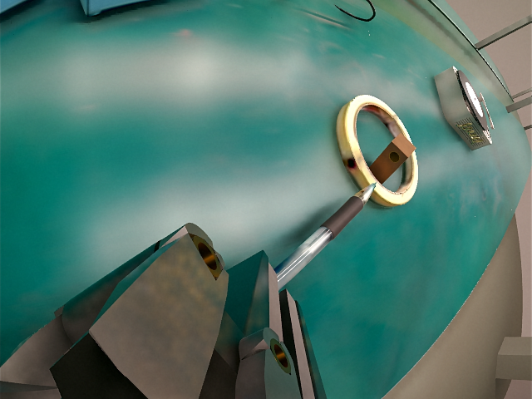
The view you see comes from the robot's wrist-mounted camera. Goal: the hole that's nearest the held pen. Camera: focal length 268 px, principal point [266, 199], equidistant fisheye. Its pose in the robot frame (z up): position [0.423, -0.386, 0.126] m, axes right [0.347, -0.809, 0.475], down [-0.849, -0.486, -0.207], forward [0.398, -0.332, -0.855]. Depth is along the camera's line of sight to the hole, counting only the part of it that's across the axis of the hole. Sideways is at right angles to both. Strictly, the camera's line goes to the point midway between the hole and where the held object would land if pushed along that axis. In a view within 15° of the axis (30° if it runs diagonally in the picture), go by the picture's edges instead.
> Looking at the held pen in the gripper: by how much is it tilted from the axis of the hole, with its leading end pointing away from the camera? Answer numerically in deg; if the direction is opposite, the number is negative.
1
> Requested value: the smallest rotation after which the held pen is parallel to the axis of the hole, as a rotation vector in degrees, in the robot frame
[0, -1, 0]
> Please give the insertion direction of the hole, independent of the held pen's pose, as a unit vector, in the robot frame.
[0.86, -0.51, 0.00]
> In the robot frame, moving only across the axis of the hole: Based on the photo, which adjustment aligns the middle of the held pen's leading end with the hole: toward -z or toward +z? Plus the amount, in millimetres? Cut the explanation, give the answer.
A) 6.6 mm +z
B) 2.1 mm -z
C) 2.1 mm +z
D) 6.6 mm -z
A
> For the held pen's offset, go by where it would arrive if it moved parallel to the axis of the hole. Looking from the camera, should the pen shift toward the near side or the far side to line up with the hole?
Near side
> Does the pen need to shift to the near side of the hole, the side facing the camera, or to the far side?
near
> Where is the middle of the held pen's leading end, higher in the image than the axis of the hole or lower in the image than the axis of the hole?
lower
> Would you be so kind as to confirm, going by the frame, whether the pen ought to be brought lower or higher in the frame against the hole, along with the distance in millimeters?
Higher, 3.0 mm
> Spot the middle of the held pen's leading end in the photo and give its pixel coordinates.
[376, 182]
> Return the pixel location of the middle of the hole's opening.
[394, 156]
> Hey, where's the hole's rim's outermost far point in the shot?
[391, 160]
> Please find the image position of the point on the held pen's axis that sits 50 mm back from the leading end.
[333, 225]
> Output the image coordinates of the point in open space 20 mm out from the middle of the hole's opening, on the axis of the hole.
[382, 168]
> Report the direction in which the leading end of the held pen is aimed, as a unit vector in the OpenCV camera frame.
[0.70, -0.48, 0.53]
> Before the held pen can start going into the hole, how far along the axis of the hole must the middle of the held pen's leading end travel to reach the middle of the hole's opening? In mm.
24.3 mm
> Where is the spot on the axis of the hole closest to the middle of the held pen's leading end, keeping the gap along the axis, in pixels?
[379, 171]
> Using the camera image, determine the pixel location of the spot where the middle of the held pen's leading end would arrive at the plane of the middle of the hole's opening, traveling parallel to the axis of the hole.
[390, 167]
